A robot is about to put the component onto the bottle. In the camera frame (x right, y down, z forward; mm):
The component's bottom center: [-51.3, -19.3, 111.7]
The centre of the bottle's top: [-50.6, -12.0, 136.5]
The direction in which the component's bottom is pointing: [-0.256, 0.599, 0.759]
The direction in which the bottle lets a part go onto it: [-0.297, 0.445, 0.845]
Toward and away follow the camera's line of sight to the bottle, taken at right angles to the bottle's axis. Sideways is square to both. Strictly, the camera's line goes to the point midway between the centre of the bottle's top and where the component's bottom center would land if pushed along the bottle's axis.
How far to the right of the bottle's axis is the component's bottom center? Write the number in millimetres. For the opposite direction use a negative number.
-9

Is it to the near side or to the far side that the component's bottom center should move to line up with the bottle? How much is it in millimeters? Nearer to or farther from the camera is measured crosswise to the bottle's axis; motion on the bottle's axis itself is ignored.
3 mm to the far side

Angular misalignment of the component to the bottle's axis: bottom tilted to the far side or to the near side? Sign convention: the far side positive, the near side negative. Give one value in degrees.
-10.4
